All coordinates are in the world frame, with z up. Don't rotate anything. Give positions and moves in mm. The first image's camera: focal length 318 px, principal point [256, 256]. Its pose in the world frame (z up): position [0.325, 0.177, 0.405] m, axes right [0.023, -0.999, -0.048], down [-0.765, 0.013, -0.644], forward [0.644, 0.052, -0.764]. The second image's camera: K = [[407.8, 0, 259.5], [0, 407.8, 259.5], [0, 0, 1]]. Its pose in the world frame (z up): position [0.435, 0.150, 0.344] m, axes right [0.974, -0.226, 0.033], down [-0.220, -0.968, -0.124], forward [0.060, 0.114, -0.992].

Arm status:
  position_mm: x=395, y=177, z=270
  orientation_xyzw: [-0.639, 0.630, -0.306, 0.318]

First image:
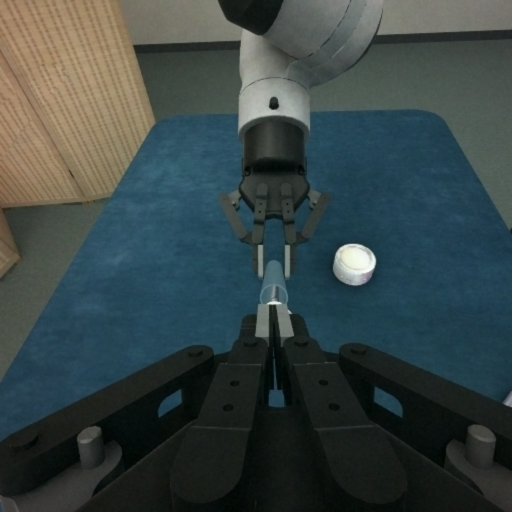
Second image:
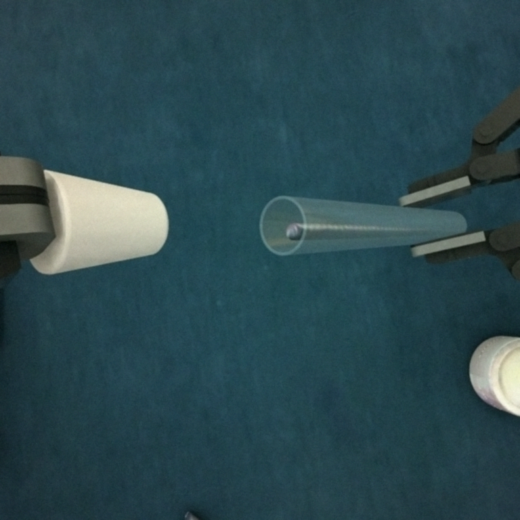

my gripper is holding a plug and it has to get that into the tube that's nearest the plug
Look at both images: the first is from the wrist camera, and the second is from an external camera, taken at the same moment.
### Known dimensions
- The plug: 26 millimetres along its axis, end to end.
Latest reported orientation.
[-0.639, 0.630, -0.306, 0.318]
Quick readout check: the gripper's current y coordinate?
177 mm
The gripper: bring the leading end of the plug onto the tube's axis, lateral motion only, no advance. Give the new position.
x=394, y=177, z=269
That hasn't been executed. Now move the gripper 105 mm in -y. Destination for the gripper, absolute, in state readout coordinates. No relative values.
x=395, y=72, z=270
